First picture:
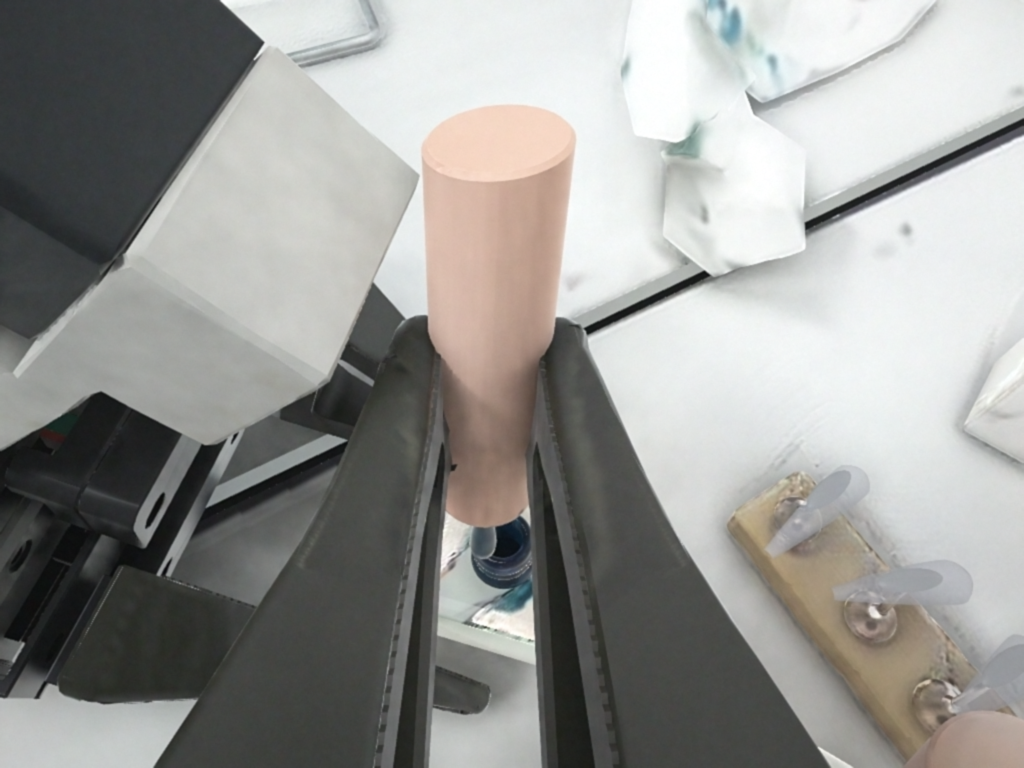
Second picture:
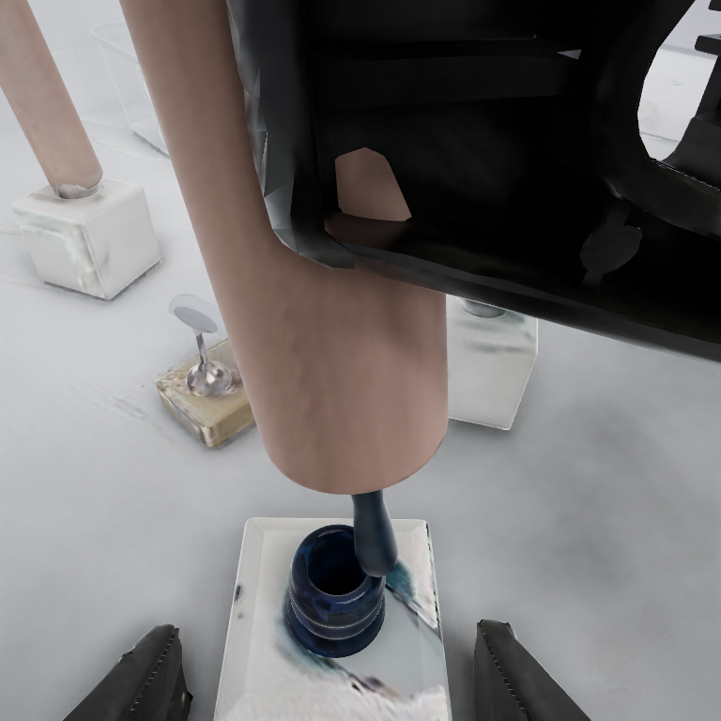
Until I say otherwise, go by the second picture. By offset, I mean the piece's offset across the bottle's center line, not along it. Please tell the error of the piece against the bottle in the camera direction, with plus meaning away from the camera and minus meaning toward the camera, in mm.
-2.0 mm
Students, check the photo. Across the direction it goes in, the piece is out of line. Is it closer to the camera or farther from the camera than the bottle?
Closer
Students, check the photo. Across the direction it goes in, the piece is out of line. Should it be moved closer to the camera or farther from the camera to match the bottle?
Farther
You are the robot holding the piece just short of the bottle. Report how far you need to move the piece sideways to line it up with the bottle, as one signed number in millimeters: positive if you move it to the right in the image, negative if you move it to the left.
-4.9 mm
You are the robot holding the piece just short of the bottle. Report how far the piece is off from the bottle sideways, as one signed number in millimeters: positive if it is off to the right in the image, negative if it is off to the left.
+4.9 mm
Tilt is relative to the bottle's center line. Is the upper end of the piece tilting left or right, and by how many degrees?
Left, 9 degrees
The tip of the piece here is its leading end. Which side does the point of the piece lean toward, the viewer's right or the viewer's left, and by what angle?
The viewer's right, 9°
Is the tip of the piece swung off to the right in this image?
Yes.
